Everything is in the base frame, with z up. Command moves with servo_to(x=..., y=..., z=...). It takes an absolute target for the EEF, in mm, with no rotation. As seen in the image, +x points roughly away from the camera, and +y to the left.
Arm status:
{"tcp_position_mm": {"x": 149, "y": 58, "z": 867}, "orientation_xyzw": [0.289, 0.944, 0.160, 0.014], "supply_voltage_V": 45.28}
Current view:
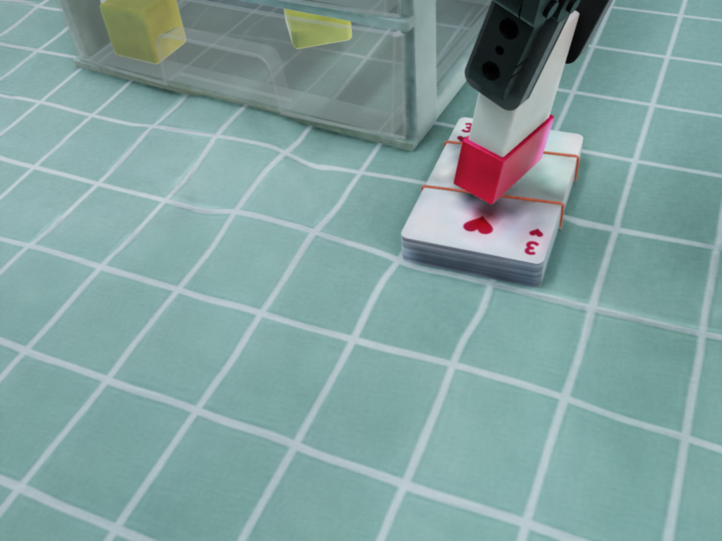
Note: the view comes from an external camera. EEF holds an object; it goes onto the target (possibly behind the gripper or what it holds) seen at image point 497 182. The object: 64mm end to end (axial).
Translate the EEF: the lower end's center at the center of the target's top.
servo_to(x=161, y=57, z=852)

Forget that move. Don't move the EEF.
servo_to(x=149, y=58, z=867)
